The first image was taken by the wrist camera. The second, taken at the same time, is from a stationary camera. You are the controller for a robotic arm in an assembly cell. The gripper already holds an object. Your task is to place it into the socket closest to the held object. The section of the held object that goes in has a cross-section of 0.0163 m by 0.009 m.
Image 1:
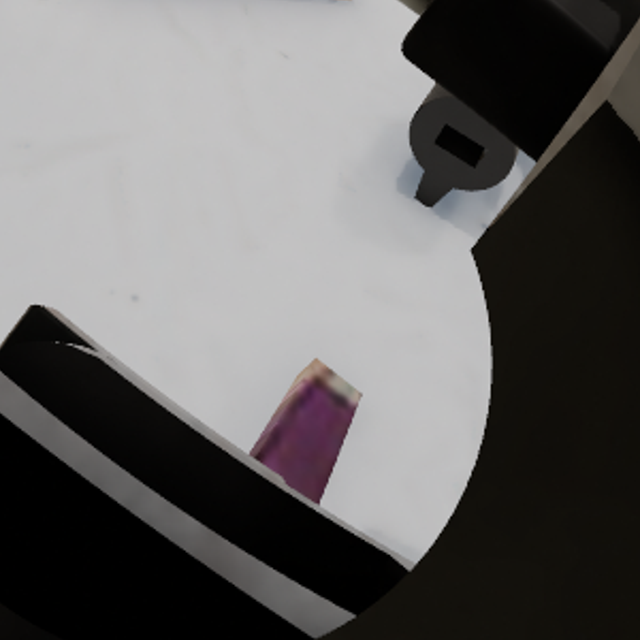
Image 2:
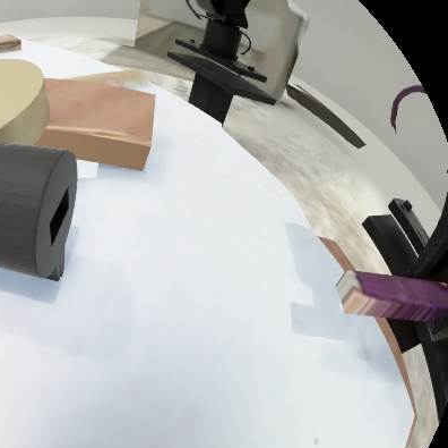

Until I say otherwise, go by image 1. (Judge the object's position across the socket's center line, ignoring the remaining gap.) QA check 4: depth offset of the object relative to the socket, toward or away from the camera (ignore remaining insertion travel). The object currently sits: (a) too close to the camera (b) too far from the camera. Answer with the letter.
a

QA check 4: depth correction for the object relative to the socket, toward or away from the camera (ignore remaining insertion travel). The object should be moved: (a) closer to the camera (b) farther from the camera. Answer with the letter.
b

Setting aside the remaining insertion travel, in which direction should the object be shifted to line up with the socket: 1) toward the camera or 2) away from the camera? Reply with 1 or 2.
2

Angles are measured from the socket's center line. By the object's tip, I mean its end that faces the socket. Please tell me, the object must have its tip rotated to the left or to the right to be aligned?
To the right.

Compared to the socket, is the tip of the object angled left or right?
Left.

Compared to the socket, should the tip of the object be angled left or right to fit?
Right.

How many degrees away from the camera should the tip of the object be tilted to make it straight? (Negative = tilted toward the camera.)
-12°

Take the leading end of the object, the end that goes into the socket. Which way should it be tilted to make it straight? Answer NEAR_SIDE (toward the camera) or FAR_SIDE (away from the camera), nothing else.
NEAR_SIDE

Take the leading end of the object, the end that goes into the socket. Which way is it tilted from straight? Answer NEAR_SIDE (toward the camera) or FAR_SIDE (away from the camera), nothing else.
FAR_SIDE

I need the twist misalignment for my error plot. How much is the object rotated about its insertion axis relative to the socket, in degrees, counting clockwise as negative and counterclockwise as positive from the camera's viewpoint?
-8°

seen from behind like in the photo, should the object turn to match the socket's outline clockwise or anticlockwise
anticlockwise

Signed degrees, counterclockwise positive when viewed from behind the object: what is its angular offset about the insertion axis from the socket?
-8
